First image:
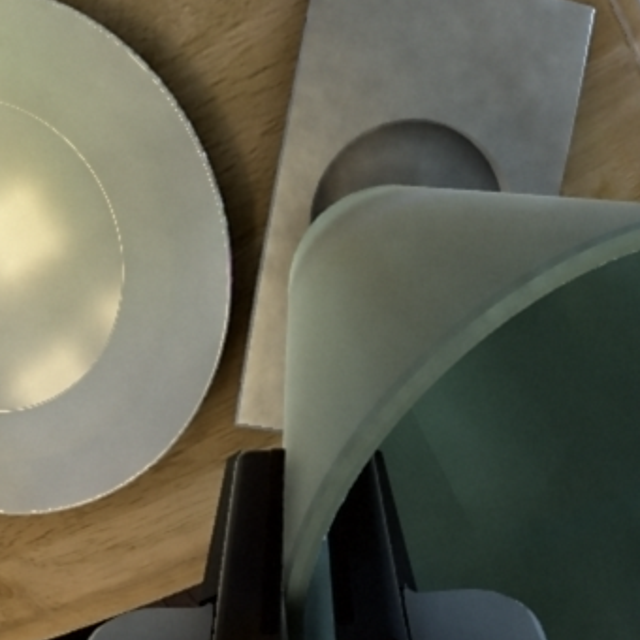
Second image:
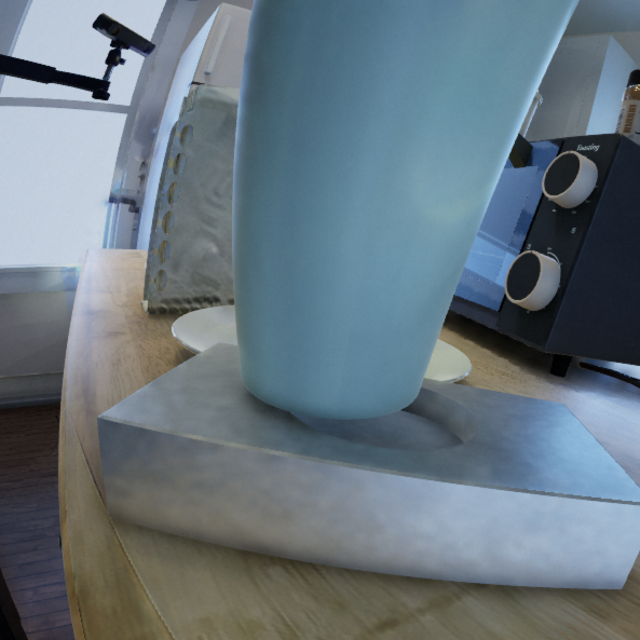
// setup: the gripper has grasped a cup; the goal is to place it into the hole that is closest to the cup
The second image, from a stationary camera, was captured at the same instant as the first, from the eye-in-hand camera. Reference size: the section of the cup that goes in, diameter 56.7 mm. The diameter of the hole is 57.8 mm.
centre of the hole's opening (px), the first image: (414, 223)
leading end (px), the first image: (387, 283)
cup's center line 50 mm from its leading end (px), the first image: (447, 349)
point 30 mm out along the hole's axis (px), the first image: (438, 244)
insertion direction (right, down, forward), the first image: [-0.12, -0.13, 0.98]
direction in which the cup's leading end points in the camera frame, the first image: [-0.22, -0.16, 0.96]
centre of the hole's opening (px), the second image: (381, 405)
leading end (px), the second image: (330, 377)
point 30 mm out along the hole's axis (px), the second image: (400, 304)
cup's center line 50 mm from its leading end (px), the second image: (356, 207)
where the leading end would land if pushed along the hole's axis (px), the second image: (328, 391)
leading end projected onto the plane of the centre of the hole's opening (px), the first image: (385, 279)
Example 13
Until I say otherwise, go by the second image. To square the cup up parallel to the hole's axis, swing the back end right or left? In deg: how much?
right, 1.3 deg
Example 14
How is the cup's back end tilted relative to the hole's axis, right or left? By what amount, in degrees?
left, 1.3 deg
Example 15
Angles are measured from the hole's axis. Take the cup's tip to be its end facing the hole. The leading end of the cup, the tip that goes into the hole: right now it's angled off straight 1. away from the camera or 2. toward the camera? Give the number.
1
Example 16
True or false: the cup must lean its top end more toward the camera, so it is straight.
False
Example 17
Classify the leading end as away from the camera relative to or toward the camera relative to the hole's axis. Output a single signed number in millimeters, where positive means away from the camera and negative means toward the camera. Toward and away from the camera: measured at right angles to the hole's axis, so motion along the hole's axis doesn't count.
6
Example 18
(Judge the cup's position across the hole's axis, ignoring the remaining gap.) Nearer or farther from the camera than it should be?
farther
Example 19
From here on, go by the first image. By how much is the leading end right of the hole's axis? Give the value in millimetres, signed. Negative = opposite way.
-8
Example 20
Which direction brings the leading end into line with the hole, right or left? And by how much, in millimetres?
right, 8 mm
